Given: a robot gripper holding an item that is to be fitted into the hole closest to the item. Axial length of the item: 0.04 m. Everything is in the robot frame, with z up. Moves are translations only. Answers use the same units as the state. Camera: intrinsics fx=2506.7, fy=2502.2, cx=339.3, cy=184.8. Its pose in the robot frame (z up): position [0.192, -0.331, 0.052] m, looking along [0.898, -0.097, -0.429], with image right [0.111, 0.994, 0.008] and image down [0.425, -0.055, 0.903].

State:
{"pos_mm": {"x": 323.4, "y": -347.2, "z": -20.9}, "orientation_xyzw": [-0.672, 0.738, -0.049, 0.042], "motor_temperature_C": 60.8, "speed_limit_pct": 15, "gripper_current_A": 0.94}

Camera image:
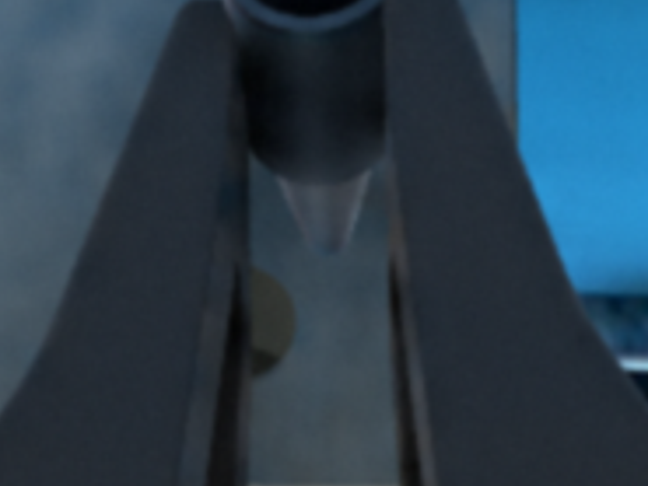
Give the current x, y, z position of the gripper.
{"x": 323.4, "y": -347.2, "z": -20.9}
